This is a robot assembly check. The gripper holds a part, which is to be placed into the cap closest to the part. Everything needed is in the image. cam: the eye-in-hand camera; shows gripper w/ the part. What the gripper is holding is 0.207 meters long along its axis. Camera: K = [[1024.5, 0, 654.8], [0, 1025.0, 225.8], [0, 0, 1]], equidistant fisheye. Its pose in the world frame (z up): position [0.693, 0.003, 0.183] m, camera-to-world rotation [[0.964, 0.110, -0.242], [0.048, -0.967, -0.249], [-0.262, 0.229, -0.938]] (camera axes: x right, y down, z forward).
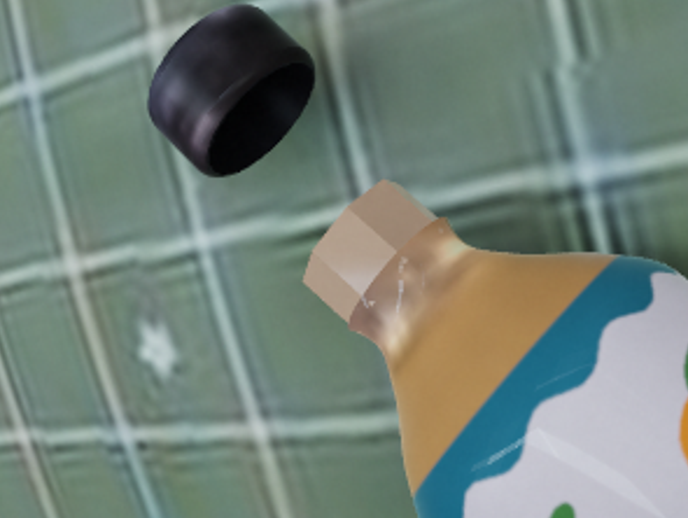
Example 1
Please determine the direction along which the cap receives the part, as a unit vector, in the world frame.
[-0.82, 0.58, -0.01]
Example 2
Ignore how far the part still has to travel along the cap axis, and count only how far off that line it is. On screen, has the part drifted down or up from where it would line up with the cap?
Down
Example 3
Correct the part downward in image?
No
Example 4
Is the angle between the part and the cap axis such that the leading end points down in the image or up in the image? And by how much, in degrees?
down, 1°
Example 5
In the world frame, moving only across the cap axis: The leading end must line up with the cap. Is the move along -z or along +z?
-z
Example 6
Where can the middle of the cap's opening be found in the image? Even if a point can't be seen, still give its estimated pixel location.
[262, 119]
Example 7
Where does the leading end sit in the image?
[350, 231]
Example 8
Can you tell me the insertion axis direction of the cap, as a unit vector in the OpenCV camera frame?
[-0.76, -0.65, 0.06]
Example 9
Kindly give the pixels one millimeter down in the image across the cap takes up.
5.4
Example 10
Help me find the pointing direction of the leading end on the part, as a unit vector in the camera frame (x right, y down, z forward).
[-0.77, -0.64, 0.05]
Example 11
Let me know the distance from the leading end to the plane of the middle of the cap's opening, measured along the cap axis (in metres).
0.0273 m
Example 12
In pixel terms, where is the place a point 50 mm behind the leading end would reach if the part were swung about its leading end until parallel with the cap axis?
[562, 422]
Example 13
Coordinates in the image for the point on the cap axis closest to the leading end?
[364, 215]
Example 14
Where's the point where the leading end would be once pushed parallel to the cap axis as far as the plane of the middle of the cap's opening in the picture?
[248, 134]
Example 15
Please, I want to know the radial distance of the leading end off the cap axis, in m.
0.0037 m
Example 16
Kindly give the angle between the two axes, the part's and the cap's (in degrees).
1°
